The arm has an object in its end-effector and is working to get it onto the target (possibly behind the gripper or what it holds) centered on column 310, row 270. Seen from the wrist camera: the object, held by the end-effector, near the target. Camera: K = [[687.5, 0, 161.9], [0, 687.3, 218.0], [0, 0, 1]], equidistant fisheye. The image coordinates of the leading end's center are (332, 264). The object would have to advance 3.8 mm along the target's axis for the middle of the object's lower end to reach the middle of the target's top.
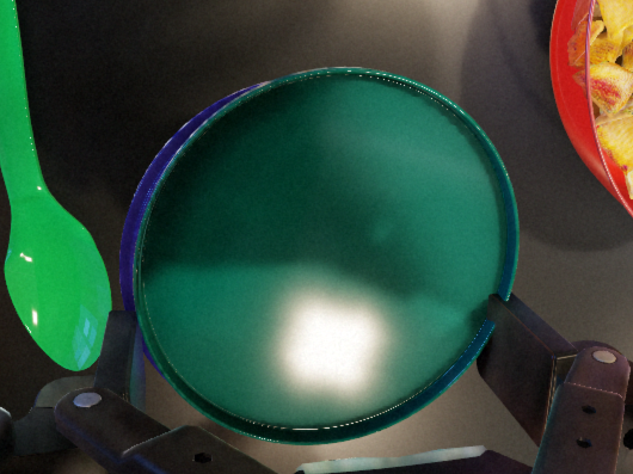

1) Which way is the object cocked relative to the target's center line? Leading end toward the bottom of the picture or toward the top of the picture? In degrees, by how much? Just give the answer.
1° up
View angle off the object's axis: 24°
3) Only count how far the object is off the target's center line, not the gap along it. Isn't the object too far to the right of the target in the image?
Yes
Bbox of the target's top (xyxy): [121, 78, 482, 431]
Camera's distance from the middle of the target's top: 16.0 cm
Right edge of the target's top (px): (482, 267)
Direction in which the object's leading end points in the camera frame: [0.01, -0.28, 0.96]
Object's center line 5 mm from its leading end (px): (337, 271)
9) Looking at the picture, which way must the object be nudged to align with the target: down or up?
Down
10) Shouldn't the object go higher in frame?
No
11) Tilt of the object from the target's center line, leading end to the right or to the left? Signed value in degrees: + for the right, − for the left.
1
